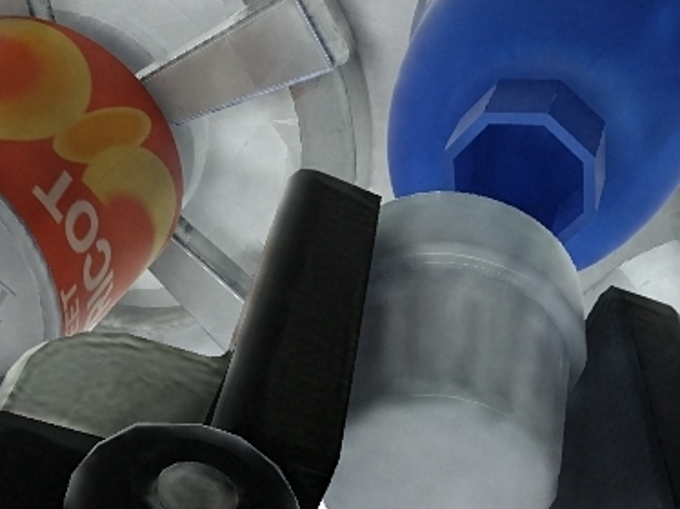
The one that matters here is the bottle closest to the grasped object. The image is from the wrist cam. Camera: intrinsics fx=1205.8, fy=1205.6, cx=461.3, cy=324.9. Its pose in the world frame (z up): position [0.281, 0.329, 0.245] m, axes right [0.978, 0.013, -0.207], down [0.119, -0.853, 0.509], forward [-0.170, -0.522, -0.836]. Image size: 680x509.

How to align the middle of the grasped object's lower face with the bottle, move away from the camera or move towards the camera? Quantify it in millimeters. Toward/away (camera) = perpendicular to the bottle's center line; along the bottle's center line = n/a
3.7 mm away
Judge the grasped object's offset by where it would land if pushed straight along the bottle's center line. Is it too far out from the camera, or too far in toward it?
Too far in toward the camera, 3.7 mm.
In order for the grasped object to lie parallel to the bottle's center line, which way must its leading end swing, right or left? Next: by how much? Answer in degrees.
11.5° right
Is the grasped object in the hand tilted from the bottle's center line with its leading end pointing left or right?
left
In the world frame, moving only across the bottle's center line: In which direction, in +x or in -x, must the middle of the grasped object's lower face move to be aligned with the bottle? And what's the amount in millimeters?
0.5 mm +x
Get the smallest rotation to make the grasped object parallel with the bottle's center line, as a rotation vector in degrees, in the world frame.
[-6, -10, 0]
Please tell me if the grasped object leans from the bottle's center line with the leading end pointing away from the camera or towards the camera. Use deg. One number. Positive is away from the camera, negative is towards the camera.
-2.8
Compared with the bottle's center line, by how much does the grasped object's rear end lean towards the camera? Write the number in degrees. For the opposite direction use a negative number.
-2.8
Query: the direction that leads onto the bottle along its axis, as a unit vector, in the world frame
[0.00, 0.00, -1.00]
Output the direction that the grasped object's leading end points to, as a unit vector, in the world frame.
[-0.17, 0.11, -0.98]
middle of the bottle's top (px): x=517, y=185
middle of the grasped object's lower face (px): x=448, y=302
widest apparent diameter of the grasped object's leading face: 267 px
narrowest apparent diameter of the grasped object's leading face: 212 px
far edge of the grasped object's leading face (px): x=408, y=397
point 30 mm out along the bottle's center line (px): x=466, y=311
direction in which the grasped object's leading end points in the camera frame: [0.04, -0.61, 0.79]
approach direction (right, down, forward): [0.21, -0.51, 0.84]
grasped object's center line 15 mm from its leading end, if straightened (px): x=409, y=393
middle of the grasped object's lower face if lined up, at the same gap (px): x=454, y=341
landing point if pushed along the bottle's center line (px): x=514, y=152
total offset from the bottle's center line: 4.1 mm
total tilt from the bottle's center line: 11.8°
